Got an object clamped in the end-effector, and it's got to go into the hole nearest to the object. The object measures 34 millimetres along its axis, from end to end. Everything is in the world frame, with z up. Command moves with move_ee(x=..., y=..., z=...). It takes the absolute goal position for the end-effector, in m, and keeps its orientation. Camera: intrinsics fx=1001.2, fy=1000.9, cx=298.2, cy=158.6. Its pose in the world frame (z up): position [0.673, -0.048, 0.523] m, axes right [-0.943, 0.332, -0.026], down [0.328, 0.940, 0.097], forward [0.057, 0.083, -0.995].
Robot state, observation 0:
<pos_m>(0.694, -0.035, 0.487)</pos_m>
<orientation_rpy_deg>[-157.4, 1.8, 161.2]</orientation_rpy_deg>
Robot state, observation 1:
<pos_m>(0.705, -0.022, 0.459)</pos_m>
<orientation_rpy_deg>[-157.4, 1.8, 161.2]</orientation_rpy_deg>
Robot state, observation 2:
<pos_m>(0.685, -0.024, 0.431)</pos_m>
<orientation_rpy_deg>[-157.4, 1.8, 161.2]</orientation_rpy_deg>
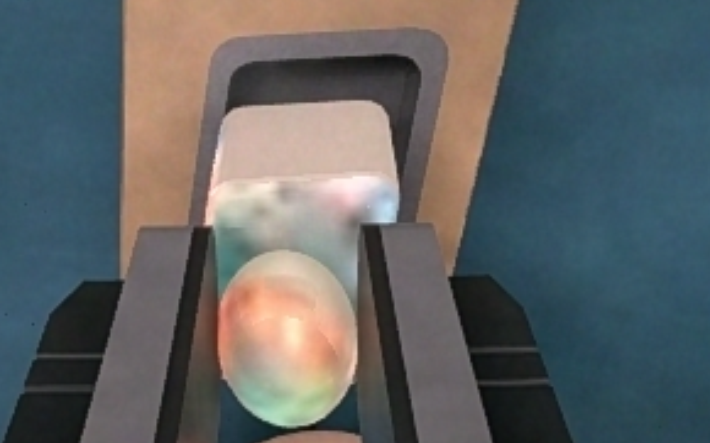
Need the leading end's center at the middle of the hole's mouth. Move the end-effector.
move_ee(x=0.682, y=-0.027, z=0.429)

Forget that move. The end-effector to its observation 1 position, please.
move_ee(x=0.705, y=-0.022, z=0.459)

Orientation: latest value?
[-157.4, 1.8, 161.2]

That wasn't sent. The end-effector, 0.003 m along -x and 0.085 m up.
move_ee(x=0.682, y=-0.024, z=0.516)
